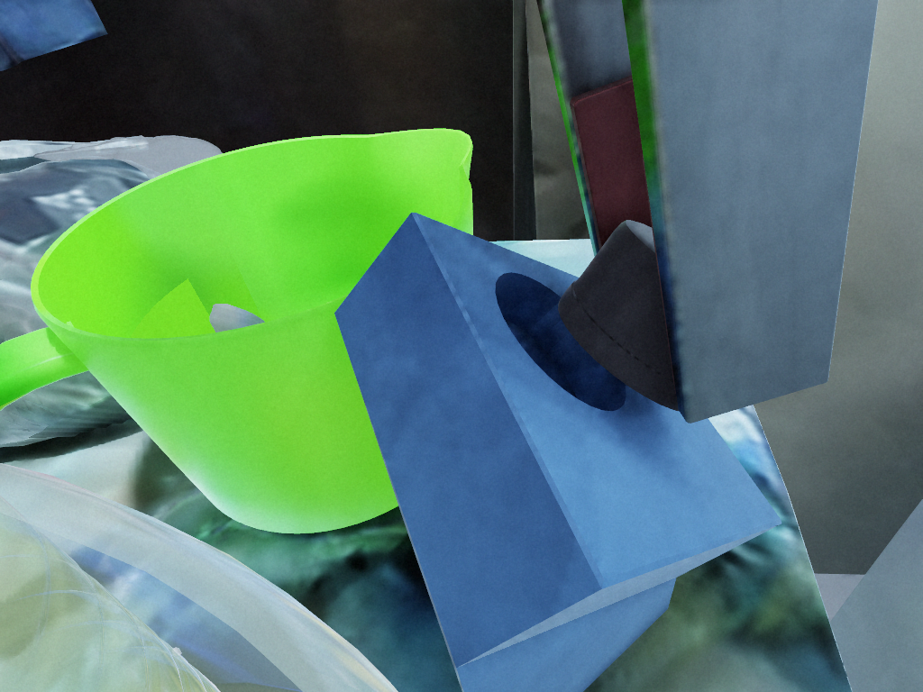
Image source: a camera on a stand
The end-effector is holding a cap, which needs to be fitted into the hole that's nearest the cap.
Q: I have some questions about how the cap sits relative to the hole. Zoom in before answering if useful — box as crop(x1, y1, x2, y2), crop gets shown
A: crop(470, 190, 820, 540)
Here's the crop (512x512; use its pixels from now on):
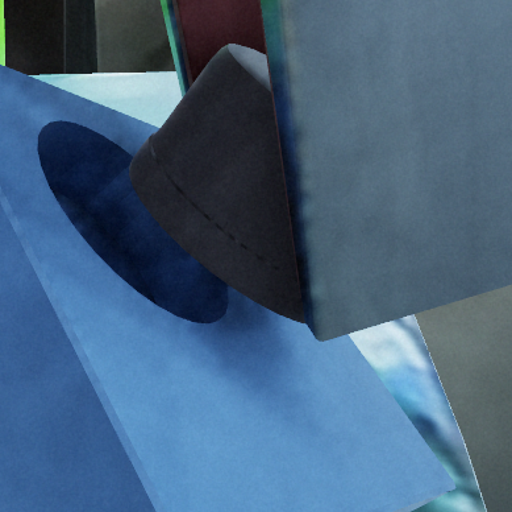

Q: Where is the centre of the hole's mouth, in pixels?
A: (136, 215)

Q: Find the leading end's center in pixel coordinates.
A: (232, 235)

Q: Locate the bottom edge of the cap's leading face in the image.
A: (338, 318)

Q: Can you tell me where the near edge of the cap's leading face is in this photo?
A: (203, 267)

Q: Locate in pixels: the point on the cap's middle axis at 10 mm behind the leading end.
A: (282, 177)

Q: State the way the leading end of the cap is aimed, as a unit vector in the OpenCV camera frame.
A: [-0.49, 0.75, 0.45]

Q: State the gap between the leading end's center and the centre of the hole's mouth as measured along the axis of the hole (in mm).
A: 6.3 mm

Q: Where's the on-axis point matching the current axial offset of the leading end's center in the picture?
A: (170, 185)

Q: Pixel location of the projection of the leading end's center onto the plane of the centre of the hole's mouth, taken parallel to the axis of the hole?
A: (197, 263)

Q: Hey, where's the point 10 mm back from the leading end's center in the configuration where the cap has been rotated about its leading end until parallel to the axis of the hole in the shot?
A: (292, 186)

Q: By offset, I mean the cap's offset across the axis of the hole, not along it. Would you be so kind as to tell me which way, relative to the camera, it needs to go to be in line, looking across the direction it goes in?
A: Toward the camera

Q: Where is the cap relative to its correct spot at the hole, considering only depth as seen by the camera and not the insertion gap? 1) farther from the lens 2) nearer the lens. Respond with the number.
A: 1

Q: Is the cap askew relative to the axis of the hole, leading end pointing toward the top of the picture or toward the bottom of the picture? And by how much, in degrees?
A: down, 10°

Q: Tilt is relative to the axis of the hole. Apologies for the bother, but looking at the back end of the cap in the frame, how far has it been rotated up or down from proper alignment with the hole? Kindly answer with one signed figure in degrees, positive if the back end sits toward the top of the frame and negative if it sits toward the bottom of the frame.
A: +10°
